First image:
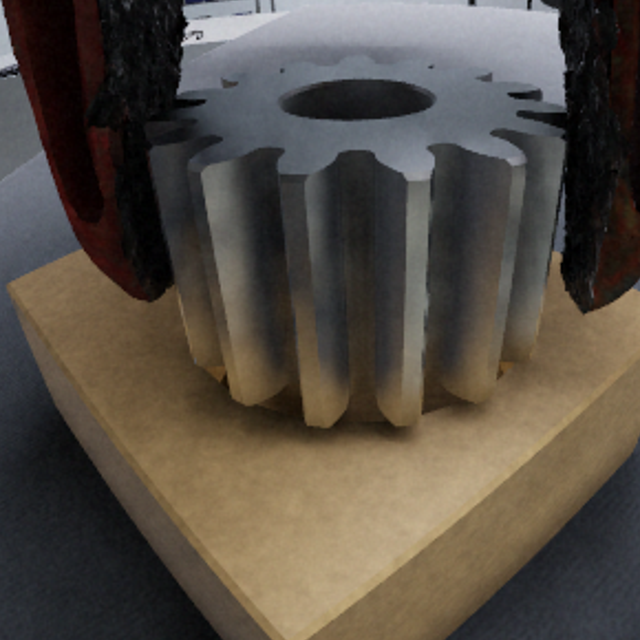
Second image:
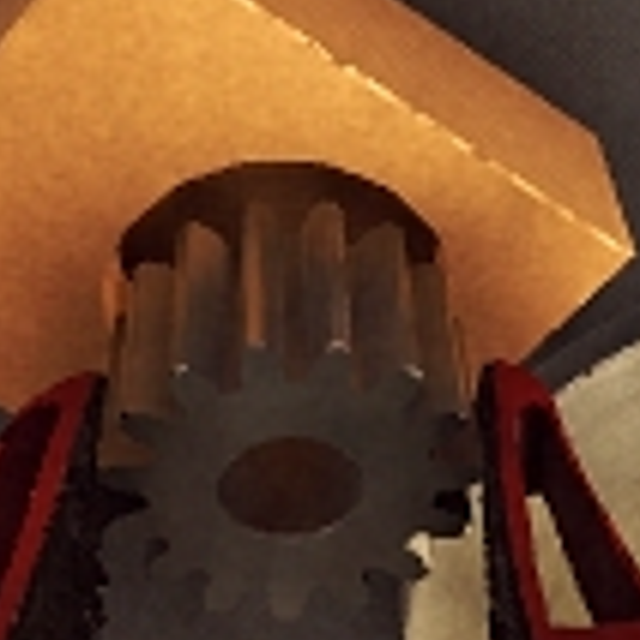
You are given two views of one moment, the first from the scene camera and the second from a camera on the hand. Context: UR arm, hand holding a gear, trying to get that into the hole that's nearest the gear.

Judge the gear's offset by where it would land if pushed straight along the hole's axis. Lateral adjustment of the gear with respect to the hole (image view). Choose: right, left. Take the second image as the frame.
Left

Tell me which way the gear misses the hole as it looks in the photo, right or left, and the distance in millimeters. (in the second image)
Right, 1 millimeter

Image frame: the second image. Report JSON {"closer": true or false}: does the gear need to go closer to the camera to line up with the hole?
{"closer": true}
